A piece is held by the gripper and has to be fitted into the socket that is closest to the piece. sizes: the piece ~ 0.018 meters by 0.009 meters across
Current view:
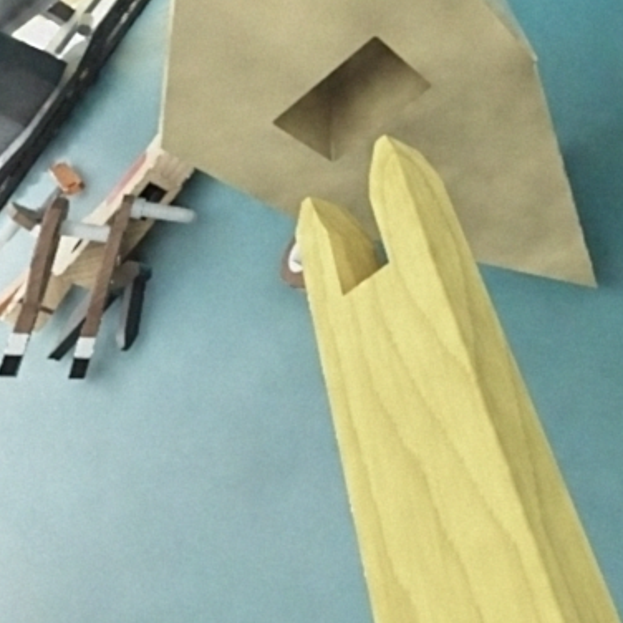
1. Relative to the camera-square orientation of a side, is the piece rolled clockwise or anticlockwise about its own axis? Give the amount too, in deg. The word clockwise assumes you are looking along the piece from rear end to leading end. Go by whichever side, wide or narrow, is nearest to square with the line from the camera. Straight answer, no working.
36° anticlockwise
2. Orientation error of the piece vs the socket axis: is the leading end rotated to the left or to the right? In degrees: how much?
9° left
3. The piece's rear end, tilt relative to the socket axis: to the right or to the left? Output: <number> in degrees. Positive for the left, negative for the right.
-9
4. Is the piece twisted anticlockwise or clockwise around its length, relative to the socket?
anticlockwise
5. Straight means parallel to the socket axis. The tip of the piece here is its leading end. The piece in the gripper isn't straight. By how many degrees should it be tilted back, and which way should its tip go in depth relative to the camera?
9°, tip away from the camera
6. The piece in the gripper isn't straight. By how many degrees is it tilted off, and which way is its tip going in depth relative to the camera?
9°, tip toward the camera
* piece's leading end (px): [359, 175]
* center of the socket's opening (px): [352, 104]
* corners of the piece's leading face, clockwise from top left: [297, 202], [384, 130], [421, 149], [337, 215]
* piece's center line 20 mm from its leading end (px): [400, 312]
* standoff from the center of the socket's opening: 15.7 mm
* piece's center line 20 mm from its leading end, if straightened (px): [372, 305]
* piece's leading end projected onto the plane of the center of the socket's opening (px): [352, 104]
